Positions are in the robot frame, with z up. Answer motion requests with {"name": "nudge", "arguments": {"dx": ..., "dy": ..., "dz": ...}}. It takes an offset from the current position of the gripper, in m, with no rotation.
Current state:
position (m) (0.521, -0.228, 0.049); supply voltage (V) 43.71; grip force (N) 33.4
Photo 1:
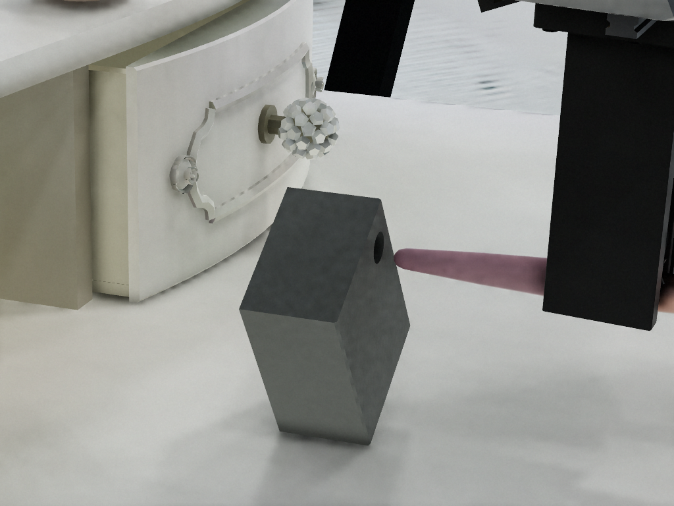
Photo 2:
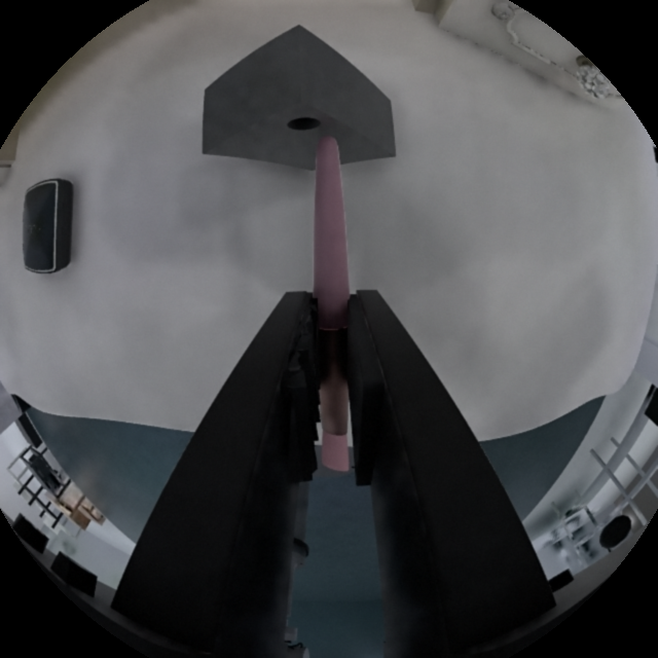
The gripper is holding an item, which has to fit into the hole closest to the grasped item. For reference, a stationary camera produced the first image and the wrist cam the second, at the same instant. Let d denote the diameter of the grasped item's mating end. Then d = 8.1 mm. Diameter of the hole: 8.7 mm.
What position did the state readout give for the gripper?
(0.521, -0.228, 0.049)
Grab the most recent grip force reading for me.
33.4 N
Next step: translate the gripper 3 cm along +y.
{"name": "nudge", "arguments": {"dx": 0.000, "dy": 0.030, "dz": 0.000}}
